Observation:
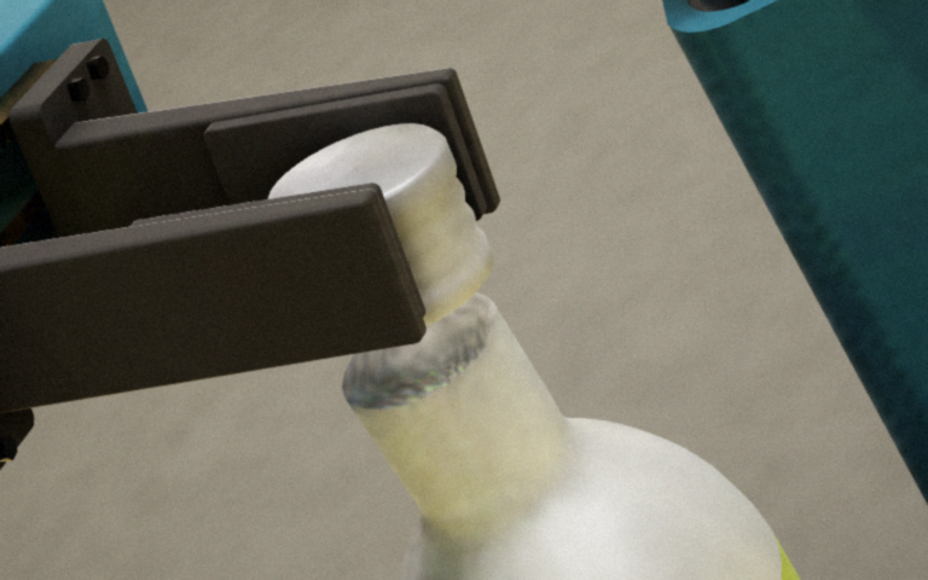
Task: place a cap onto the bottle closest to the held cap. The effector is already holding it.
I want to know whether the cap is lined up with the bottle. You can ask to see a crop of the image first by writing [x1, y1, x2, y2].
[260, 130, 710, 580]
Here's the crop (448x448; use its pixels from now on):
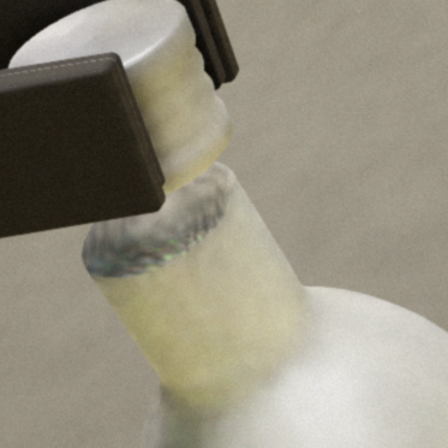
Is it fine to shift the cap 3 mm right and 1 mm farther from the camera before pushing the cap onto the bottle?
Not yet. That move goes the wrong way. Swing the cap's upper end 9 degrees left and 5 degrees closer to the camera, pivoting on its bottom. Shift the cap 3 mm left and 1 mm farther from the camera. Then guide it straight on.
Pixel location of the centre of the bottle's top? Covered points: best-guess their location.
(158, 219)
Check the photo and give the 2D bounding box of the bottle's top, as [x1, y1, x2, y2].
[81, 160, 236, 280]
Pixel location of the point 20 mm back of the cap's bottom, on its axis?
(97, 51)
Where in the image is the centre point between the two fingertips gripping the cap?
(172, 70)
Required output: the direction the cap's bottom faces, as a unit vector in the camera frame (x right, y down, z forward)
[0.36, 0.84, 0.40]
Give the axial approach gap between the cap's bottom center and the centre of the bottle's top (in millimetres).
10 mm
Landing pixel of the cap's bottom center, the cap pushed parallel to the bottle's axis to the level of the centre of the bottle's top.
(176, 213)
